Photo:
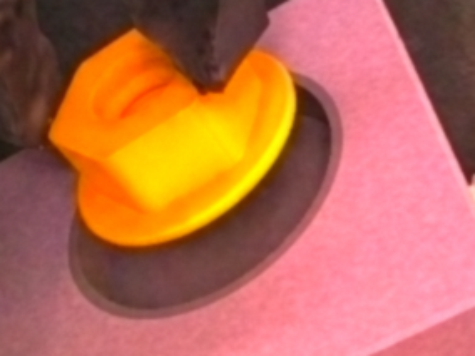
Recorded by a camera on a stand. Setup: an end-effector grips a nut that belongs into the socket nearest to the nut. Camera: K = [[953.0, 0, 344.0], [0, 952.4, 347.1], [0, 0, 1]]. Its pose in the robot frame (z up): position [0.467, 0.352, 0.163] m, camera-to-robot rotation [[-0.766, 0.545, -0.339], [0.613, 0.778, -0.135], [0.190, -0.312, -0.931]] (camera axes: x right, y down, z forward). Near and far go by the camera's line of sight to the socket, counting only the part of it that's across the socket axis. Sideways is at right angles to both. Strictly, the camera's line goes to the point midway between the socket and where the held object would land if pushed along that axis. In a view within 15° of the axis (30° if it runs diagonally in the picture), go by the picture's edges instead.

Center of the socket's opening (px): [198, 185]
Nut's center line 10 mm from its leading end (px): [145, 96]
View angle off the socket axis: 53.7 deg
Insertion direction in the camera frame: [0.41, 0.51, 0.76]
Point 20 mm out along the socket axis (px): [112, 80]
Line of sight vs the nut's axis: 57.3 deg
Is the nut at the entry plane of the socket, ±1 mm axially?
No
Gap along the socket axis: 3.2 mm
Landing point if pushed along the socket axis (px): [199, 164]
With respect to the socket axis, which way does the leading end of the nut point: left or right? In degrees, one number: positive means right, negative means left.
0.1
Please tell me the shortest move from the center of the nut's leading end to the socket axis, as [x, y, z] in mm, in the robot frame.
[2.5, 3.1, 1.2]
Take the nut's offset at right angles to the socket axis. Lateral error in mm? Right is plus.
2.0 mm
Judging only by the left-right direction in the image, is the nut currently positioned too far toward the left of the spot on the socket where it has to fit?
No
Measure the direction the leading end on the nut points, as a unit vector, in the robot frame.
[-0.29, 0.57, -0.77]
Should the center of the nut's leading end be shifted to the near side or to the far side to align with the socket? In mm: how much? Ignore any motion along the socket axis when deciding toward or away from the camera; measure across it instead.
3.7 mm to the near side
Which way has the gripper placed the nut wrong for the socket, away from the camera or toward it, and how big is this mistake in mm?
Away from the camera, 3.7 mm.
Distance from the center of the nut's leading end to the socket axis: 4.2 mm
